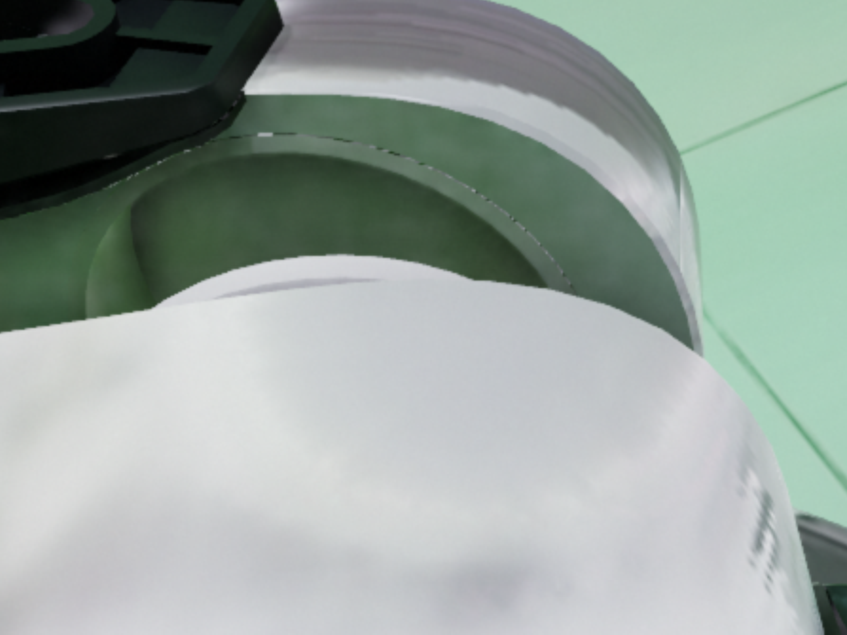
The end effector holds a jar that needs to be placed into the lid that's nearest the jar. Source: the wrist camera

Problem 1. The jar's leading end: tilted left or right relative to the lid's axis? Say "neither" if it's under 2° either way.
left
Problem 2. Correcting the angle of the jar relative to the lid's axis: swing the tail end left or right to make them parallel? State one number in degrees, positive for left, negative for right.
12.1
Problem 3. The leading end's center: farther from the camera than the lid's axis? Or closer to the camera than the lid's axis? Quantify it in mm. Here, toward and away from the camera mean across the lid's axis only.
4.8 mm closer
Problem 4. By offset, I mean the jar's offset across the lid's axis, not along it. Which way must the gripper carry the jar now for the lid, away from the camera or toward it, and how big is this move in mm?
Away from the camera, 4.8 mm.
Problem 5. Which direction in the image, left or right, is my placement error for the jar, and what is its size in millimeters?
Right, 2.8 mm
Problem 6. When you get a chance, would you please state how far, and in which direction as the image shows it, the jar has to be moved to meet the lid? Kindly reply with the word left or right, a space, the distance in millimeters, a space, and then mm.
left 2.8 mm
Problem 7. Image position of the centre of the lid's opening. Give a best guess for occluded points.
(325, 357)
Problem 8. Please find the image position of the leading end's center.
(338, 455)
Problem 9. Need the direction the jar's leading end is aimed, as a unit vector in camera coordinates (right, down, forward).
[0.00, -0.50, 0.86]
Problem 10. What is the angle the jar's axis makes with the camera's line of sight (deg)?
49.1
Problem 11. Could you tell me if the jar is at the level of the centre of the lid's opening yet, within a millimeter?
no
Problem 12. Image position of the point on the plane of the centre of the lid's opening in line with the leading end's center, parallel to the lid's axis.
(374, 324)
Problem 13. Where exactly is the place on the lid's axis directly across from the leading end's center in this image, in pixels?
(285, 488)
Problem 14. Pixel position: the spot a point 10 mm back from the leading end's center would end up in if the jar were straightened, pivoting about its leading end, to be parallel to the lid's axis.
(305, 580)
